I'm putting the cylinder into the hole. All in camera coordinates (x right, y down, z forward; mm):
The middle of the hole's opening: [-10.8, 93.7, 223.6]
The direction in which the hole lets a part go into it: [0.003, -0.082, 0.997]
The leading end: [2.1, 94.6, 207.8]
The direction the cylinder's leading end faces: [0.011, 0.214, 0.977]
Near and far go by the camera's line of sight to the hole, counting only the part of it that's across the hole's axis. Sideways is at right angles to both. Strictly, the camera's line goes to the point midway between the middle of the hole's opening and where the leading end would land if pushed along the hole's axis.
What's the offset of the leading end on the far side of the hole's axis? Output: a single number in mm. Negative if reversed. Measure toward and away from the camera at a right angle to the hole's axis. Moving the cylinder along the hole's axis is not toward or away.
-1.0
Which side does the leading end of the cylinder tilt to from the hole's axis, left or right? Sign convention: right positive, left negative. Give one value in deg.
1
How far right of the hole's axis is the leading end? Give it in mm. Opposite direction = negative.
13.0
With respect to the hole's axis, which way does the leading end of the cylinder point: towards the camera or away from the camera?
Away
